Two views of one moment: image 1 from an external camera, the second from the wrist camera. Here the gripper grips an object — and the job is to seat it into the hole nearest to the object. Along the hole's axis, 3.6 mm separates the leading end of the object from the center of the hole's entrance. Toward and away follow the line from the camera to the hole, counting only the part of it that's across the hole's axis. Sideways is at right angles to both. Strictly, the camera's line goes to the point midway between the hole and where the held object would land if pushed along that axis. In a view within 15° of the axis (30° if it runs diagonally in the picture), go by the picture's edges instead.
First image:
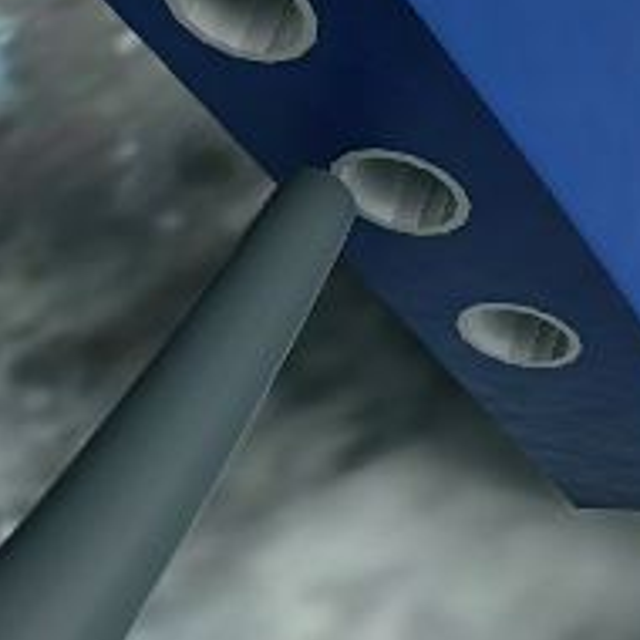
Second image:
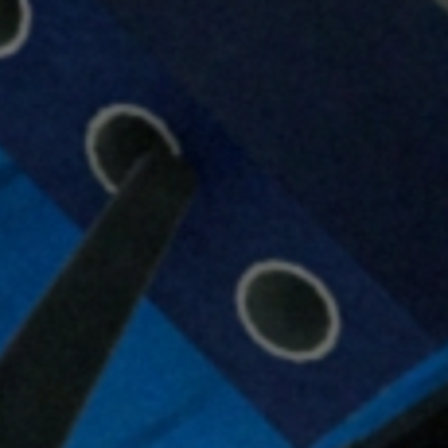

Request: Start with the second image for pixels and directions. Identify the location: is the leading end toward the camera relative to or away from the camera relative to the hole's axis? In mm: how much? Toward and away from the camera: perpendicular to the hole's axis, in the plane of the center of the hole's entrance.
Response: 5 mm toward
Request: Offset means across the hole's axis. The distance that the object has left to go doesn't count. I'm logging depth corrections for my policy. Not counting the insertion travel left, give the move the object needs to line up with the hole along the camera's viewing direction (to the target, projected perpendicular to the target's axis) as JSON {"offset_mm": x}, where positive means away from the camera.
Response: {"offset_mm": 5}
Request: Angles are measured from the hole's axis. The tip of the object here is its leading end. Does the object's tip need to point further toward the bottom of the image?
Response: Yes
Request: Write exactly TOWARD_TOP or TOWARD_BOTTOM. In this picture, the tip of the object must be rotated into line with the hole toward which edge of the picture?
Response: TOWARD_BOTTOM
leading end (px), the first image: (317, 198)
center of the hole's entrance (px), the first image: (398, 193)
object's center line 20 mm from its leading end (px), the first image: (219, 361)
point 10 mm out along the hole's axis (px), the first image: (363, 288)
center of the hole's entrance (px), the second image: (133, 156)
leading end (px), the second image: (167, 175)
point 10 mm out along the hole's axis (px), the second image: (88, 190)
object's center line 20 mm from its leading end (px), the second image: (99, 287)
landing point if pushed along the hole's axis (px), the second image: (182, 163)
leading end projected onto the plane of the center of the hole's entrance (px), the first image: (330, 166)
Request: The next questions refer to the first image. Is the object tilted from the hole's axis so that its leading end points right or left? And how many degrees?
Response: 5.8° right
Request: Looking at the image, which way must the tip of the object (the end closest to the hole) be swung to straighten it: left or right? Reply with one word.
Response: left
